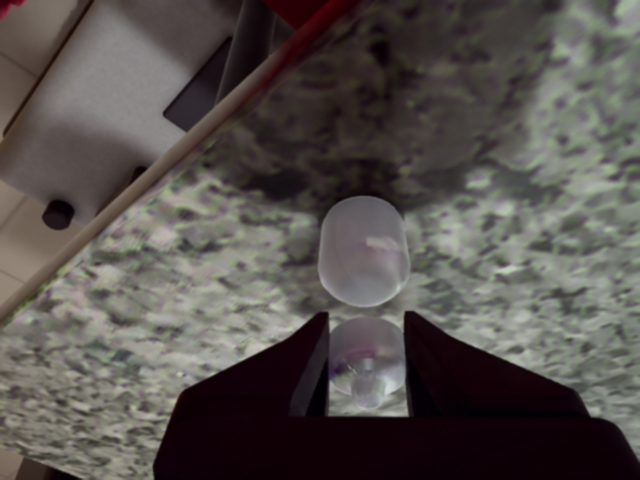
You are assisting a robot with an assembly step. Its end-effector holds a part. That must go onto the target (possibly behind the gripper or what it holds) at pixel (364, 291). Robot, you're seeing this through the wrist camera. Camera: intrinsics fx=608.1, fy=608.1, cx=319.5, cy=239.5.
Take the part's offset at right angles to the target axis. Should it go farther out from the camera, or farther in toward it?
Farther in toward the camera, 2 mm.

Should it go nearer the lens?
Yes
